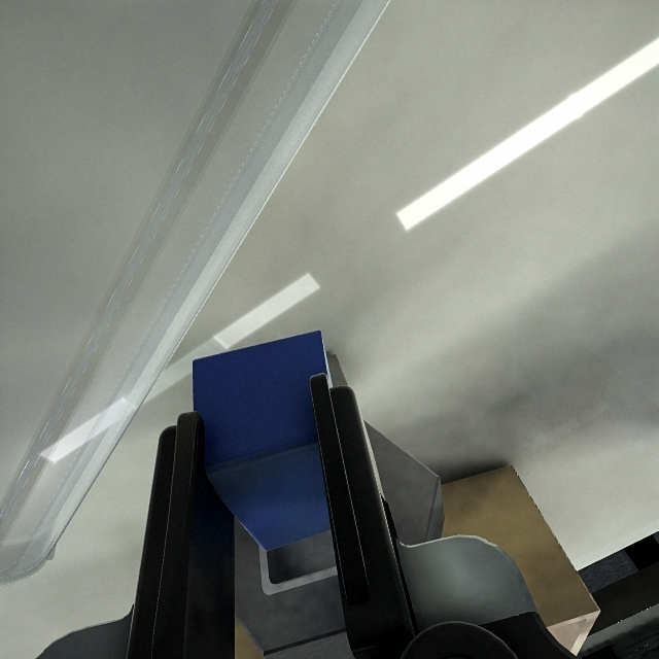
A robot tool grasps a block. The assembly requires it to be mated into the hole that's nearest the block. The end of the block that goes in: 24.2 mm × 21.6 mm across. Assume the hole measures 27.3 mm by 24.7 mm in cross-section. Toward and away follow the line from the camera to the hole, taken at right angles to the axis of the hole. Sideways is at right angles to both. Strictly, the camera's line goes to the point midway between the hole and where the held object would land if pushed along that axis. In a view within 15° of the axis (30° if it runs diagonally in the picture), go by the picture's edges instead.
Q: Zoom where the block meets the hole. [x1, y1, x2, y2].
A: [170, 289, 540, 659]
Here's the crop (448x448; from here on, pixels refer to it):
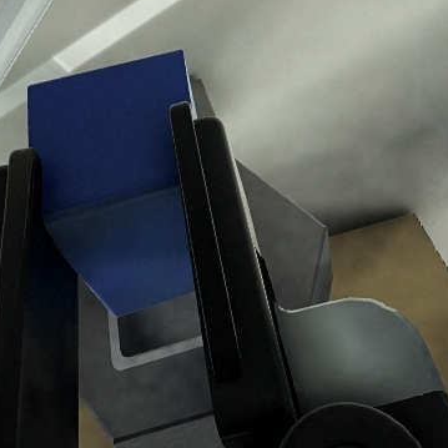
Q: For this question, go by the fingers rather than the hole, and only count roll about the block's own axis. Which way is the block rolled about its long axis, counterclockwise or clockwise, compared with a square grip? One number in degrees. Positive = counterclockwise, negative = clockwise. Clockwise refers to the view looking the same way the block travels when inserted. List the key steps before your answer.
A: Across its leading end, its midline runs from (105, 253) to (222, 216)
Square in the fingers, that would run from (105, 249) to (223, 219)
So it's rolled about 4° counterclockwise
Answer: 4
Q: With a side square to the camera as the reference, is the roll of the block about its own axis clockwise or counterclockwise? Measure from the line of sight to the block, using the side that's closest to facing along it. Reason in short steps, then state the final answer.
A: Across its leading end, its midline runs from (105, 253) to (222, 216)
Square to the camera, that would run from (108, 264) to (218, 206)
So it's rolled about 12° clockwise
Answer: Clockwise
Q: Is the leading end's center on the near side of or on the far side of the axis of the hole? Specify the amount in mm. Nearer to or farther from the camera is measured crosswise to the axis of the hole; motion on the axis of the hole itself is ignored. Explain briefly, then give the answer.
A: Leading end at (164, 234), hole at (175, 270)
Gap along the axis ≈ 19.4 mm
Pushed straight in, it lands at (188, 290)
Its miss has a component of 24.2 px to the near side
Scale that way ≈ 4.81 px/mm
Offset = 24.2 / 4.81 = 5.0 mm
Answer: Near side, 5.0 mm
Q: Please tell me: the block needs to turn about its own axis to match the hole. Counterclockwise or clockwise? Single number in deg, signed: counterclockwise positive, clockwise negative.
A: -1
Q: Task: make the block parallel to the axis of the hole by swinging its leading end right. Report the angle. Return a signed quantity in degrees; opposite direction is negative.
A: -1
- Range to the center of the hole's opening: 12.7 cm
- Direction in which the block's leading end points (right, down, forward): [0.22, 0.73, 0.65]
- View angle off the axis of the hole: 31°
